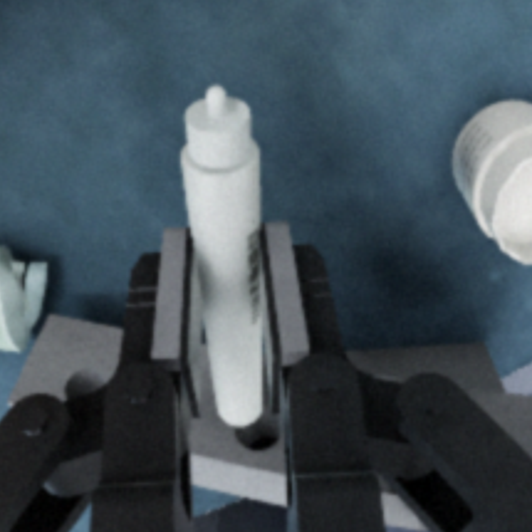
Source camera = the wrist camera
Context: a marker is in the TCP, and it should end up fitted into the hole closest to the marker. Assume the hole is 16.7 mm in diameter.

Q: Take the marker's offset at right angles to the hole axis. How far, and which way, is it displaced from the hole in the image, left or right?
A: 3.7 mm left

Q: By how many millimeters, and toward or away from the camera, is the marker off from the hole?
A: 5.5 mm away from the camera.

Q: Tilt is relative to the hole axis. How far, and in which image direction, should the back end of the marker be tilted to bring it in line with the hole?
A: 7° to the left

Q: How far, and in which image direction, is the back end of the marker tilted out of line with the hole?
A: 7° to the right
